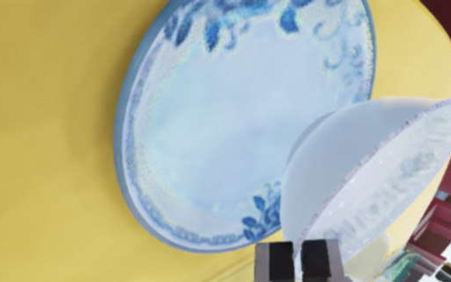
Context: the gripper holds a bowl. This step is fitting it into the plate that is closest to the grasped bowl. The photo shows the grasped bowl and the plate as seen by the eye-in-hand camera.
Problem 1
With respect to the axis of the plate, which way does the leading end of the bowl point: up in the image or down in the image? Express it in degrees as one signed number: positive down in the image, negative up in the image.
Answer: -7
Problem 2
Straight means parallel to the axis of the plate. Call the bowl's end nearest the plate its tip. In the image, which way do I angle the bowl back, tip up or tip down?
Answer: Tip down
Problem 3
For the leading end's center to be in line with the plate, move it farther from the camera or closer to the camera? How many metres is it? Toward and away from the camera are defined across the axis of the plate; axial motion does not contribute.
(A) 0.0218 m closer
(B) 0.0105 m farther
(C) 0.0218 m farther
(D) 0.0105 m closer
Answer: D
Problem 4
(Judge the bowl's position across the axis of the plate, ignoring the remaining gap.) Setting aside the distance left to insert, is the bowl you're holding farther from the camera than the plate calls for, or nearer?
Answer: Farther
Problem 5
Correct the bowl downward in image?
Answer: Yes
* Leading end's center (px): (321, 150)
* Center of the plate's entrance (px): (283, 142)
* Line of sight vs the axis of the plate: 52 degrees
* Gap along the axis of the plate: 0.0172 m
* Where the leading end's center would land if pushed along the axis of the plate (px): (300, 135)
